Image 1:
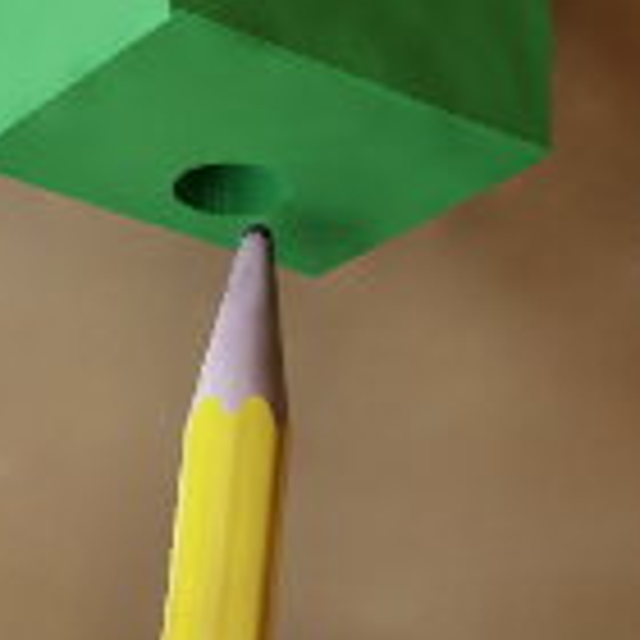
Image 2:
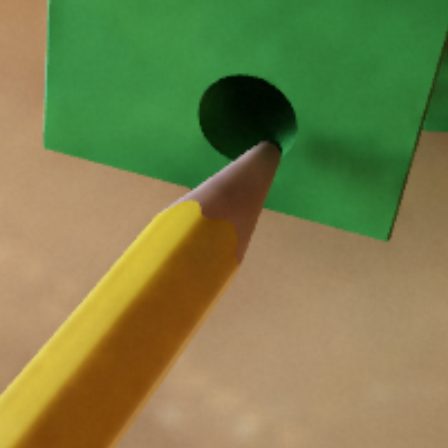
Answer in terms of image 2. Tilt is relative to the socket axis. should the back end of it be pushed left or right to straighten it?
right
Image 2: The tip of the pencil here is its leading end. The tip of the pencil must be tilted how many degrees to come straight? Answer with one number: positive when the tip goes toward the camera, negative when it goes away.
+4°
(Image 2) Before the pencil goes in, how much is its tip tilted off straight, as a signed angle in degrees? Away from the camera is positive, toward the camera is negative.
+4°
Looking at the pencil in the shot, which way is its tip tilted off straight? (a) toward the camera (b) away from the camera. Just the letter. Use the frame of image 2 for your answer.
b
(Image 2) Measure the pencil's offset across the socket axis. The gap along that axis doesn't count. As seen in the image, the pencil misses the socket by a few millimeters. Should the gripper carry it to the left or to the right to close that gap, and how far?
To the left, 2.8 mm
